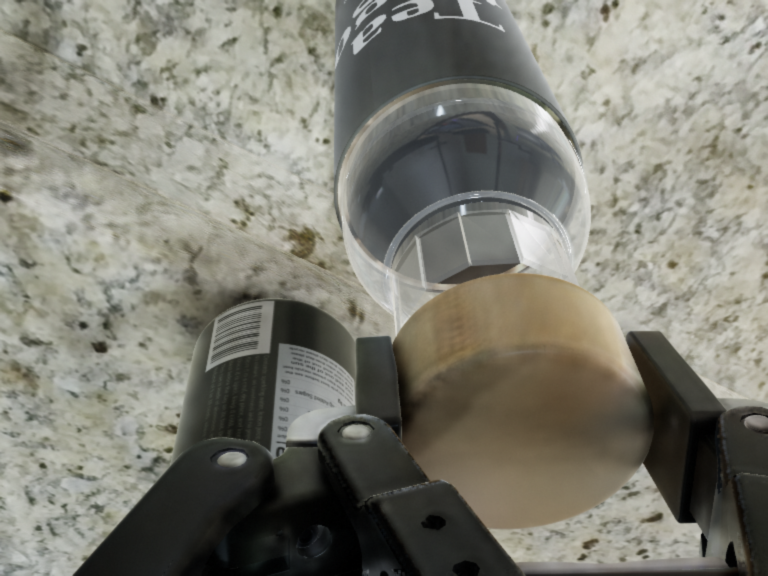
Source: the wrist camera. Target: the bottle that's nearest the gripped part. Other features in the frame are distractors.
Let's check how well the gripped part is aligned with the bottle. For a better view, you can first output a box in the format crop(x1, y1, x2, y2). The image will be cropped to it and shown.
crop(270, 166, 680, 576)
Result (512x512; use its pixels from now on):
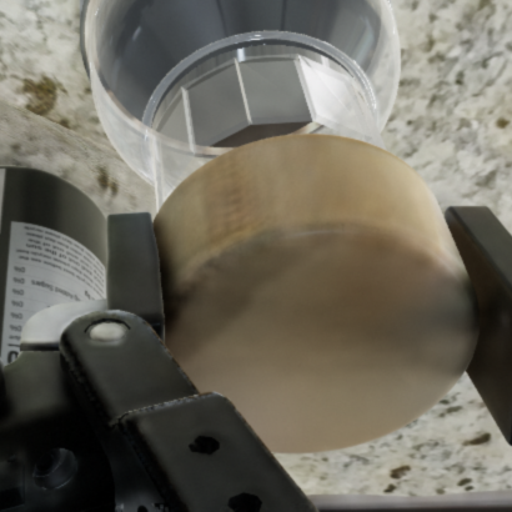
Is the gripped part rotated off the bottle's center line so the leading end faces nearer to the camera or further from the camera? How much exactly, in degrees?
1.5° further
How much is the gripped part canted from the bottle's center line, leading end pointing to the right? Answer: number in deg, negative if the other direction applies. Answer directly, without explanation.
+1.0
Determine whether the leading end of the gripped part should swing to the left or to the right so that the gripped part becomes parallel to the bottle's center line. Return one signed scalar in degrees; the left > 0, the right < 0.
+1.0
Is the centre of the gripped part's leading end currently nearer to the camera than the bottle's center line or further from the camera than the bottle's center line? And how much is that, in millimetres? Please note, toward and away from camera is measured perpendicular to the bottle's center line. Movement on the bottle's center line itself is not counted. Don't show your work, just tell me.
2.1 mm nearer
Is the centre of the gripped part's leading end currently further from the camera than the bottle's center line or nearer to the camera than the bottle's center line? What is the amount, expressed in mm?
2.1 mm nearer
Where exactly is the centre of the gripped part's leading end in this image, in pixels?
x=292, y=252
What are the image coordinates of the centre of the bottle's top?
x=277, y=213
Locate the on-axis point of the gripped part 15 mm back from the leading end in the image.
x=307, y=317
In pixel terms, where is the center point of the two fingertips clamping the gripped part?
x=289, y=254
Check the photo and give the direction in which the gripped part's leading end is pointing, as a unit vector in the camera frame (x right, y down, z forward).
[-0.03, -0.59, 0.81]
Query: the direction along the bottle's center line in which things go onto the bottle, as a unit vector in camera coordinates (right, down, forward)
[-0.05, -0.60, 0.80]
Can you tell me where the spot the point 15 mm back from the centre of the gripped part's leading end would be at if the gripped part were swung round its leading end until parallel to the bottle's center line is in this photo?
x=309, y=318
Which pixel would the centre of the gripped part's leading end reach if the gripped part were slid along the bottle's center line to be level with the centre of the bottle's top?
x=280, y=204
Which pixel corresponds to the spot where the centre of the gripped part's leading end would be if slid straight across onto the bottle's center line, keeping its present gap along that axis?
x=288, y=262
